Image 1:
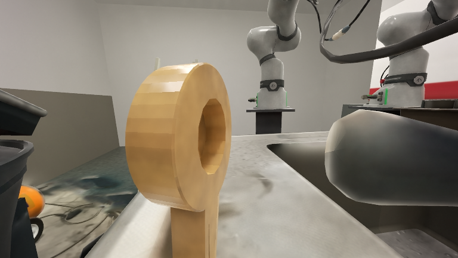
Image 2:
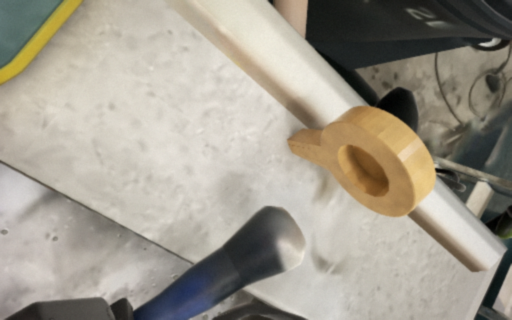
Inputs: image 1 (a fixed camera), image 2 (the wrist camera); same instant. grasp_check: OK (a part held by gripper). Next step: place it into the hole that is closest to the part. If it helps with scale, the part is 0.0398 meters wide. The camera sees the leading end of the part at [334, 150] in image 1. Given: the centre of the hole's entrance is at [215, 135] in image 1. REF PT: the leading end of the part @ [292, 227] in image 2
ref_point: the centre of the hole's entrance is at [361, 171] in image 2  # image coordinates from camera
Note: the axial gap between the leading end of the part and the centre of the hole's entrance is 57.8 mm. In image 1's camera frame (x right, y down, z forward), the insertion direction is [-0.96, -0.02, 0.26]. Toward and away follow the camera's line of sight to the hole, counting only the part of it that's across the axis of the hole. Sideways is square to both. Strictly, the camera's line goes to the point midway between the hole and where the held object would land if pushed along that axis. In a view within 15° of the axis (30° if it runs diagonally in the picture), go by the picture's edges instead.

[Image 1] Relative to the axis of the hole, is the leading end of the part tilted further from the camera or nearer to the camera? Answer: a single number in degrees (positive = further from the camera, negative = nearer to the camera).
4.2

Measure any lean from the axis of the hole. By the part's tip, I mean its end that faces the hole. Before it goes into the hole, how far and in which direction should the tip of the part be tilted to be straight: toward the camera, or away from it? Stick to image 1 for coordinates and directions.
4.2° toward the camera

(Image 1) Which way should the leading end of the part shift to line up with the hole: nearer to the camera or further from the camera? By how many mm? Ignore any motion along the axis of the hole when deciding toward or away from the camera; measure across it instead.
Nearer, 4 mm

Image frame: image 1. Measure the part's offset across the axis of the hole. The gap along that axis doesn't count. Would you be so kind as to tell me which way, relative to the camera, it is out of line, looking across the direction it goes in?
Away from the camera

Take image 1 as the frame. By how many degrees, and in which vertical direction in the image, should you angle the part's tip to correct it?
5.7° down

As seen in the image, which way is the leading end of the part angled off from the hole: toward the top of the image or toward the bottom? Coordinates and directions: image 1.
top
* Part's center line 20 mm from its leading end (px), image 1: [389, 158]
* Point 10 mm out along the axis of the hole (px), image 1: [232, 136]
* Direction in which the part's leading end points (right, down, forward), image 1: [-0.93, -0.12, 0.34]
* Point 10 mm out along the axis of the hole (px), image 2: [351, 180]
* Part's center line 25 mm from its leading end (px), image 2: [257, 250]
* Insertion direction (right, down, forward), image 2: [0.77, -0.56, 0.30]
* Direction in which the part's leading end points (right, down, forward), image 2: [0.85, -0.47, 0.25]
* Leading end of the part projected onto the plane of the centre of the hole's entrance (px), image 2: [357, 173]
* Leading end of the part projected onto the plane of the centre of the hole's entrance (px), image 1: [217, 144]
